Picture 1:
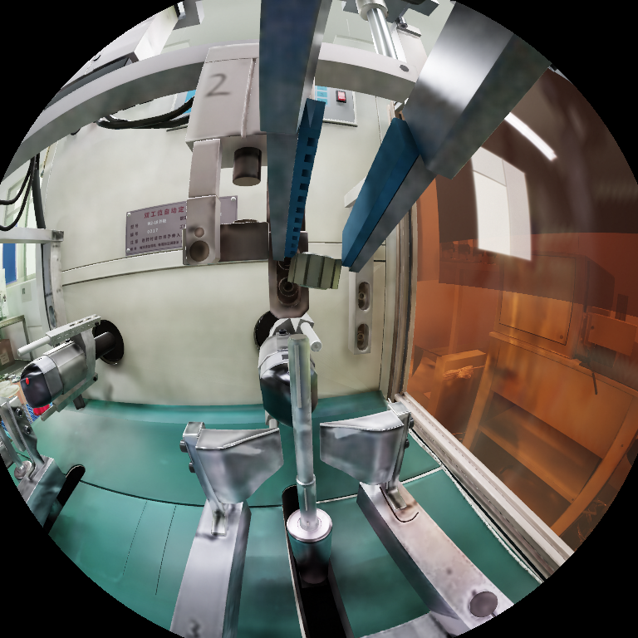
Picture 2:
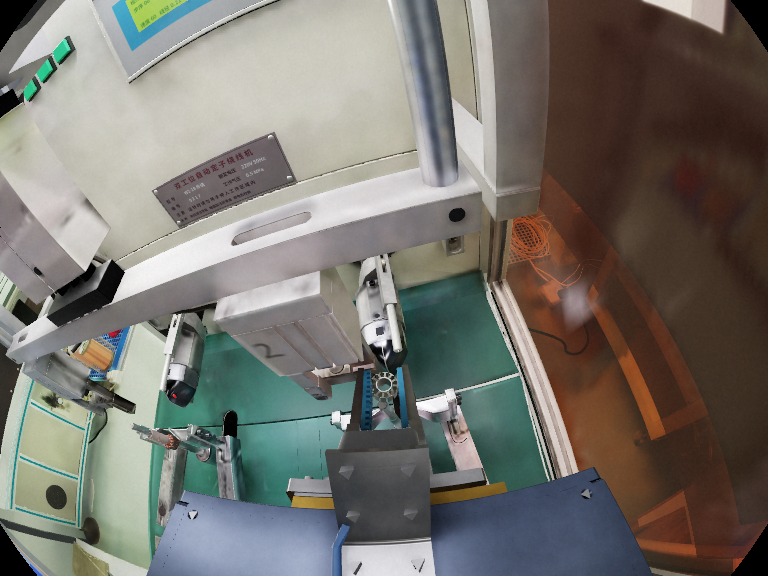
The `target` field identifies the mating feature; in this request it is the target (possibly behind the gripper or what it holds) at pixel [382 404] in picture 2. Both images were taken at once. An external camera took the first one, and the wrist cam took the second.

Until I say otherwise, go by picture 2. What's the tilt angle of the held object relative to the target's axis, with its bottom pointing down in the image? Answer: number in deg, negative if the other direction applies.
0

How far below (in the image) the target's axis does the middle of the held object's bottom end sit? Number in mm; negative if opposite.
-5.2

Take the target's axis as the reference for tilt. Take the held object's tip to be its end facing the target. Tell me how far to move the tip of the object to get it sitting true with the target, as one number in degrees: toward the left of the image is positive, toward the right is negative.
-10°

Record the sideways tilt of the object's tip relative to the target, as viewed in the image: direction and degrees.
Left, 10°
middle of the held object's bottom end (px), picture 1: (312, 287)
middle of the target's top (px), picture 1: (298, 336)
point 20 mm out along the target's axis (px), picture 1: (296, 275)
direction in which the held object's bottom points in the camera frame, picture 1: [-0.16, 0.97, 0.20]
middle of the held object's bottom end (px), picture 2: (384, 390)
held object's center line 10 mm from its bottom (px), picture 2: (384, 385)
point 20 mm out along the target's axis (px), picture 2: (375, 396)
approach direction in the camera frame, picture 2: [0.21, 0.59, 0.78]
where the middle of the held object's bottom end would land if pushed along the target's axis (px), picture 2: (389, 397)
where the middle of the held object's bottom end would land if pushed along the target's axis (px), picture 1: (312, 331)

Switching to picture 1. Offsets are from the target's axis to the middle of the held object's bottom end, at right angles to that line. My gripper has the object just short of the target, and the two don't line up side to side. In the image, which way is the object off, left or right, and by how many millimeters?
Right, 5.0 mm

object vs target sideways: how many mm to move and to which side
5.0 mm, left
